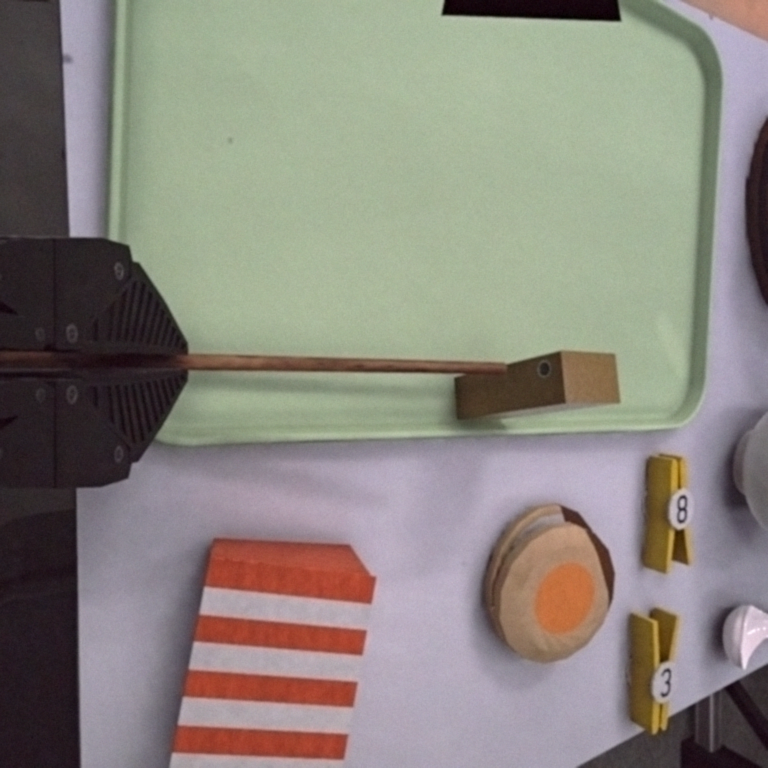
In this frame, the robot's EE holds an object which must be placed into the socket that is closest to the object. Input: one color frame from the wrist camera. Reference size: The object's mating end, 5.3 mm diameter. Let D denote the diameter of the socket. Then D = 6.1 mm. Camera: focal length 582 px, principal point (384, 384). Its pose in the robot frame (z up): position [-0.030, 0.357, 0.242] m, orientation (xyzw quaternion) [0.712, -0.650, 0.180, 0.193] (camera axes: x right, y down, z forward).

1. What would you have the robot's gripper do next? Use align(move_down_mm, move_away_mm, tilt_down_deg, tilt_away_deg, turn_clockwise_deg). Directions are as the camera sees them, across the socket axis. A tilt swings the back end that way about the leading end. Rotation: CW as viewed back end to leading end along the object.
align(-0.4, -8.2, -1, -13, 0)
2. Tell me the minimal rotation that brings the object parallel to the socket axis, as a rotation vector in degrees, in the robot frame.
[13, 1, -1]
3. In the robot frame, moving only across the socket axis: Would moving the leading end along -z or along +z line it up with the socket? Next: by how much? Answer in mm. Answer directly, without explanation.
+z, 8 mm
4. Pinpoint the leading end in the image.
(504, 368)
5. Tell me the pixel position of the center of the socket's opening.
(544, 368)
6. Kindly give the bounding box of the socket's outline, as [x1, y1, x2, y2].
[539, 361, 549, 376]
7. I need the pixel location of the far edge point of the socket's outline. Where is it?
(539, 368)
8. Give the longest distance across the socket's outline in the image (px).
14 px
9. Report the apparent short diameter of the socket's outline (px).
11 px
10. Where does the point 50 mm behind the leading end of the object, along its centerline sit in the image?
(392, 366)
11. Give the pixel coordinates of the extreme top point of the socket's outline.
(544, 361)
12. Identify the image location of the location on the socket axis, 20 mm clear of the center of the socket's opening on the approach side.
(508, 367)
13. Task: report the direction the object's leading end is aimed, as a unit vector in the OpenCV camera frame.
[0.95, 0.01, 0.30]
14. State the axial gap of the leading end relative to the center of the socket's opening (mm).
15 mm
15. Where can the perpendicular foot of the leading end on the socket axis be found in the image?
(518, 367)
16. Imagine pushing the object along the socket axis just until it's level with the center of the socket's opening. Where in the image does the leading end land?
(530, 369)
